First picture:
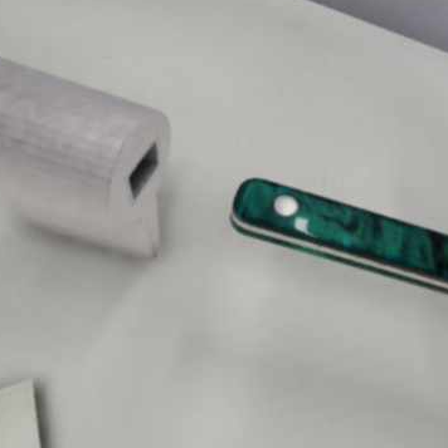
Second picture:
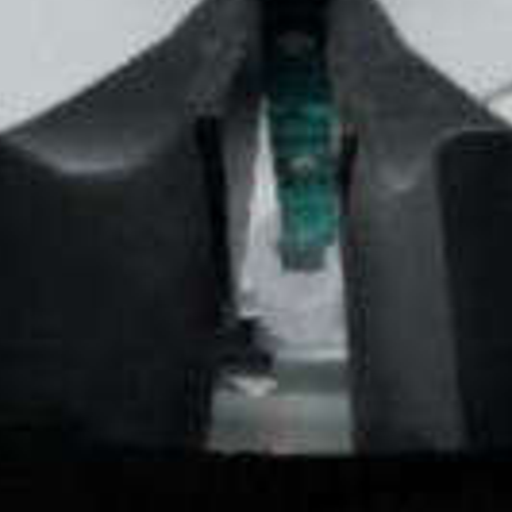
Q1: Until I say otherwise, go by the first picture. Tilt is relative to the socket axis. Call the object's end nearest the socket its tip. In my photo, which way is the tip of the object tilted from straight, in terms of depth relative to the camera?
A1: Away from the camera

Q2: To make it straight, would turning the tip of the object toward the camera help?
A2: Yes

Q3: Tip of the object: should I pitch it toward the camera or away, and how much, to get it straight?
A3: Toward, 2°

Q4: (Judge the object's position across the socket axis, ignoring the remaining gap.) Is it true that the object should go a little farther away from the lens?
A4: Yes

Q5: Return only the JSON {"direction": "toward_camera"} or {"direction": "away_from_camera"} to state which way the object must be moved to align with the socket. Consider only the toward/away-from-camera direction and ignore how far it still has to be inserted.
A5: {"direction": "away_from_camera"}
